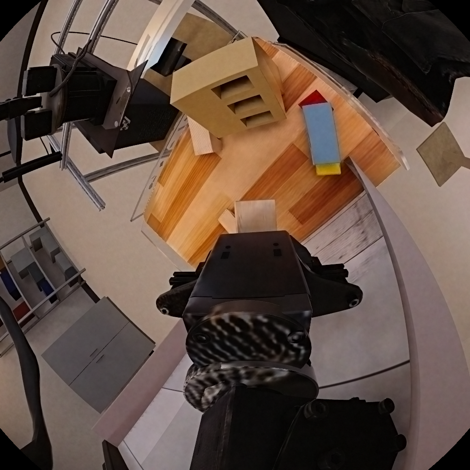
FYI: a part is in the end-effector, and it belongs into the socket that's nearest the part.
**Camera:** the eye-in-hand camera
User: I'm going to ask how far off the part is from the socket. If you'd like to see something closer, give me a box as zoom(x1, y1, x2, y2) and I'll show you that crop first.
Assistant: zoom(130, 10, 370, 250)
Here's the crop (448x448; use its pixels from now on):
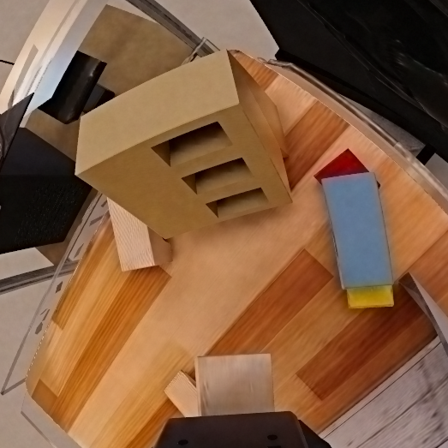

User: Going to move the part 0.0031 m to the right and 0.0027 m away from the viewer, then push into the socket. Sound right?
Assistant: No. Swing the part's tail end 7 deg toward the viewer, pivoting on its leading end. Turn it 31 deg anticlockwise, as seen from its tail end. Then make that move, and push it straight in.

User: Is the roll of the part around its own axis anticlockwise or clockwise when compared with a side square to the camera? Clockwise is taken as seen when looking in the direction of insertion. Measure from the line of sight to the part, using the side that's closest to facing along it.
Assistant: clockwise
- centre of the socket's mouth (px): (218, 176)
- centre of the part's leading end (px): (231, 355)
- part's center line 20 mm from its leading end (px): (235, 405)
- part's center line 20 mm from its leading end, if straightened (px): (235, 405)
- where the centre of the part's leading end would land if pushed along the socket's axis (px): (211, 174)
